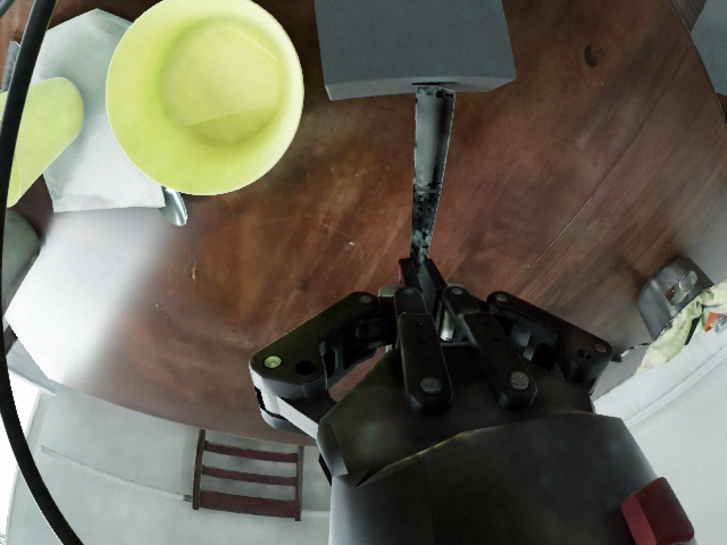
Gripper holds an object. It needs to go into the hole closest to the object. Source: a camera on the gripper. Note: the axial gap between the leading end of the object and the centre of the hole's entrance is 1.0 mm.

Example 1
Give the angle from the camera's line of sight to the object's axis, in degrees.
86°

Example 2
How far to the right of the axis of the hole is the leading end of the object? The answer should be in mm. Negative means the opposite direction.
0.0

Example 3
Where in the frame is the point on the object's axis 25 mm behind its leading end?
(431,139)

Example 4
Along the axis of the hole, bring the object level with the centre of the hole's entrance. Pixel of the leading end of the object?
(435,84)

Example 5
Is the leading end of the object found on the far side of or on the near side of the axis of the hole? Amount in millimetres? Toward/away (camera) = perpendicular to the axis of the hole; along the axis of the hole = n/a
Hard to tell from this view: probably between 1.0 mm to the near side and 9.0 mm to the far side. I'd look again from closer, or from another side.

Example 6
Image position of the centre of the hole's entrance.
(435,83)

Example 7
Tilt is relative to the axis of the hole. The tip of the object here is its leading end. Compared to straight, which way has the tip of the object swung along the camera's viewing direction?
Toward the camera

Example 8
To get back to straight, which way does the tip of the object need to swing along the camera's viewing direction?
Away from the camera

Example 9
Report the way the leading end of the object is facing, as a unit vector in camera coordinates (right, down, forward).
[0.03, -0.86, -0.50]

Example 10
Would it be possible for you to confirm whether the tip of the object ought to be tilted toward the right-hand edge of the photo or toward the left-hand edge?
It ought to be tilted toward the left-hand edge.

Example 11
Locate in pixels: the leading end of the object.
(435,86)

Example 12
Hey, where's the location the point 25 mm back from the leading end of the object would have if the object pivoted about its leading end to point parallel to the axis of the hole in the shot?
(442,140)
